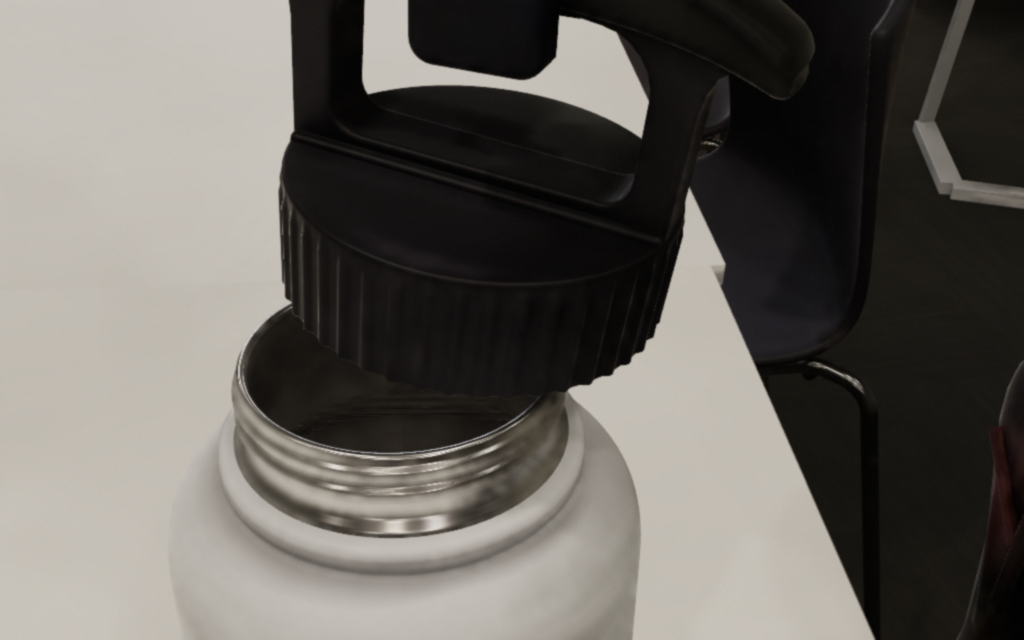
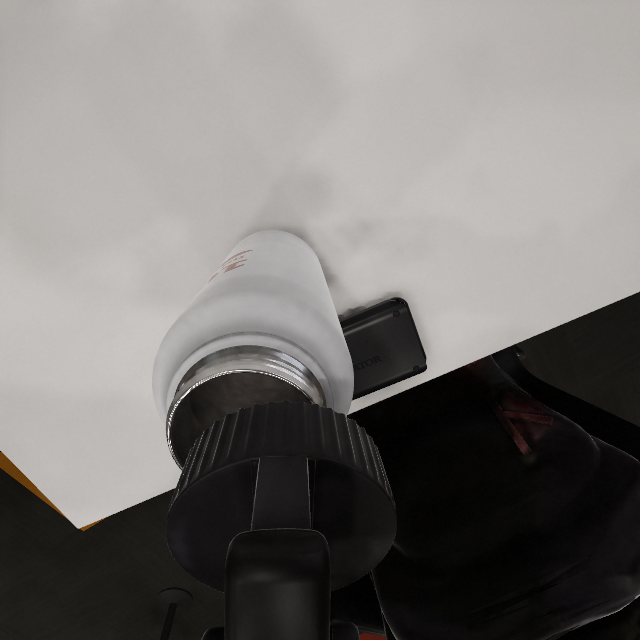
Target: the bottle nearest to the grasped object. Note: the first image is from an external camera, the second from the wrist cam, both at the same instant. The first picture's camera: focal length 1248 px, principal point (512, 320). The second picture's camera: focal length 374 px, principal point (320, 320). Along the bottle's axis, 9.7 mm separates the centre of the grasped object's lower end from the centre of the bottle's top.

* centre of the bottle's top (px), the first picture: (399, 355)
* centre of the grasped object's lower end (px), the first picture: (473, 280)
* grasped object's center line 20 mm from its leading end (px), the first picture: (484, 183)
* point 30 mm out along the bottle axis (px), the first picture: (392, 204)
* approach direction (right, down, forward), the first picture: [-0.01, 0.84, 0.54]
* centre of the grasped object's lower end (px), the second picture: (285, 476)
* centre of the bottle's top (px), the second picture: (247, 438)
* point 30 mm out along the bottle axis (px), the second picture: (236, 506)
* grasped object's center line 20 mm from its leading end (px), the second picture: (284, 530)
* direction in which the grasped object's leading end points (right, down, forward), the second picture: [-0.06, -0.46, 0.89]
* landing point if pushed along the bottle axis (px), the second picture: (285, 456)
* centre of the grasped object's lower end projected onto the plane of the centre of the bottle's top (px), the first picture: (474, 326)
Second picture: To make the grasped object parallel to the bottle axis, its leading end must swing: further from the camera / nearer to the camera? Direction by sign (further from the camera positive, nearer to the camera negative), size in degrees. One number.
6
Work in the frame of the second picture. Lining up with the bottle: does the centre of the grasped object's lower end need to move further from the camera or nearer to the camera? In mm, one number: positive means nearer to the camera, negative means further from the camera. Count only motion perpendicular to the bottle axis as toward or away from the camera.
7
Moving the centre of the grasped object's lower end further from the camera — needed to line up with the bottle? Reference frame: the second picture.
no
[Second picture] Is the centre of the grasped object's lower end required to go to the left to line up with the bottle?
yes
